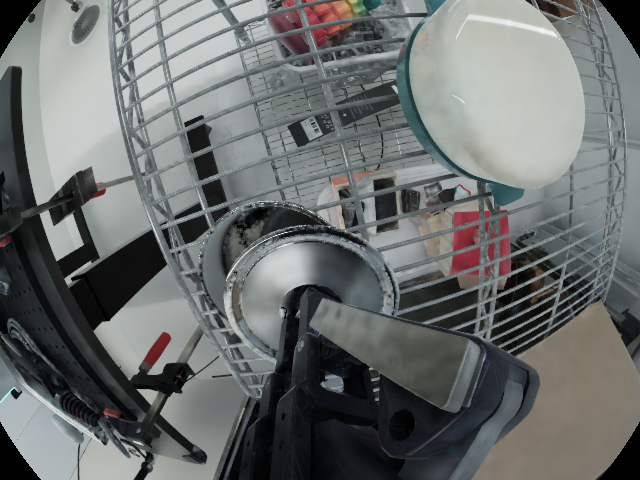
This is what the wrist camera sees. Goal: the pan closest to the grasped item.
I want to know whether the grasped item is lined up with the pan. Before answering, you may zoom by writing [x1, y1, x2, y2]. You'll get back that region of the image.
[100, 20, 490, 410]
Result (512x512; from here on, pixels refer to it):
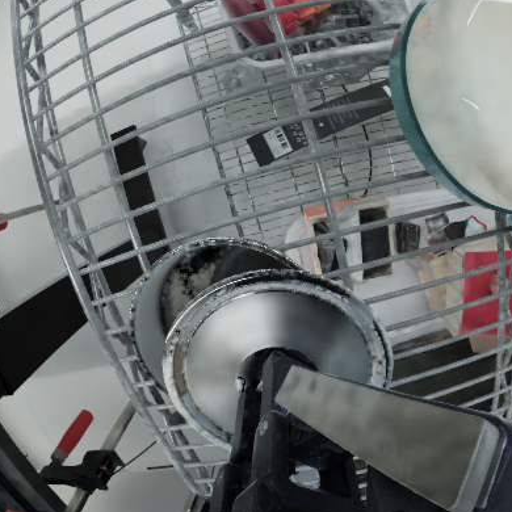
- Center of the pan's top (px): (227, 344)
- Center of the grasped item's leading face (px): (277, 377)
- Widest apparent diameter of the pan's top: 209 px
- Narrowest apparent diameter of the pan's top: 181 px
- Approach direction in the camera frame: [-0.02, -0.34, 0.94]
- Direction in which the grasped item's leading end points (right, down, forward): [-0.03, -0.35, 0.94]
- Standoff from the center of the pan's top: 15.1 mm
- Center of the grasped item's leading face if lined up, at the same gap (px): (222, 362)
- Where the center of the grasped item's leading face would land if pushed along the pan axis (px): (278, 359)
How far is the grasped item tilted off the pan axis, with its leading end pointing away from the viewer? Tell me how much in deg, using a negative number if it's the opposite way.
0
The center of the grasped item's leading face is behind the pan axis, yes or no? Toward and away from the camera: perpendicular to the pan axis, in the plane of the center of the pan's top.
Yes
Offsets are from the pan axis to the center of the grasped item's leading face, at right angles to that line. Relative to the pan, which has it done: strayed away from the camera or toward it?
away
